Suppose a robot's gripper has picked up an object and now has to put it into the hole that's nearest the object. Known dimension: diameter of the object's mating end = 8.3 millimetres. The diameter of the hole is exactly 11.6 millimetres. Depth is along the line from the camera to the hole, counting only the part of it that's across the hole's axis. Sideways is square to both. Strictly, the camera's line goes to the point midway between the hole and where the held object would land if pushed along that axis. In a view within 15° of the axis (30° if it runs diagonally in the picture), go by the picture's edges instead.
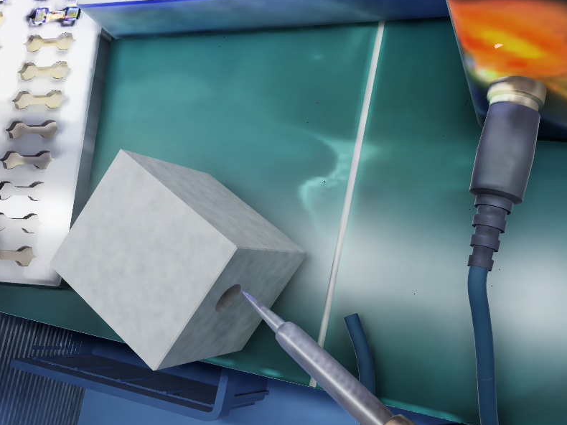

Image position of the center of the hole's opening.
(228, 298)
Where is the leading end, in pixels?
(241, 290)
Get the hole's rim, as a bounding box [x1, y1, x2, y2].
[215, 284, 240, 312]
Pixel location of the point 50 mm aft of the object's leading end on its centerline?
(346, 390)
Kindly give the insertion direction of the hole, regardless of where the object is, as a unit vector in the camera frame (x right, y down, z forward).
[-0.74, -0.55, 0.38]
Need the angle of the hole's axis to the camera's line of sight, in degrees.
68 degrees
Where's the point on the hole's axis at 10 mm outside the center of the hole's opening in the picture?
(249, 316)
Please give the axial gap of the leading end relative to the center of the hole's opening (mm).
1.9 mm
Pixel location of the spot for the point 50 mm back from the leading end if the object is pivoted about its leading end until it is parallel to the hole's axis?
(357, 391)
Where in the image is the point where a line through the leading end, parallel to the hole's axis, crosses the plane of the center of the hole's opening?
(237, 287)
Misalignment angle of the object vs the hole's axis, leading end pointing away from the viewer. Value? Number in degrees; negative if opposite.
+12
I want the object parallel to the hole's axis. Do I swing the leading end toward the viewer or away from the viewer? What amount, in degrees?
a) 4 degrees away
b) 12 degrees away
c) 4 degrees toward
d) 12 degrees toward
d
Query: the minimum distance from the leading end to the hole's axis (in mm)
4.7 mm
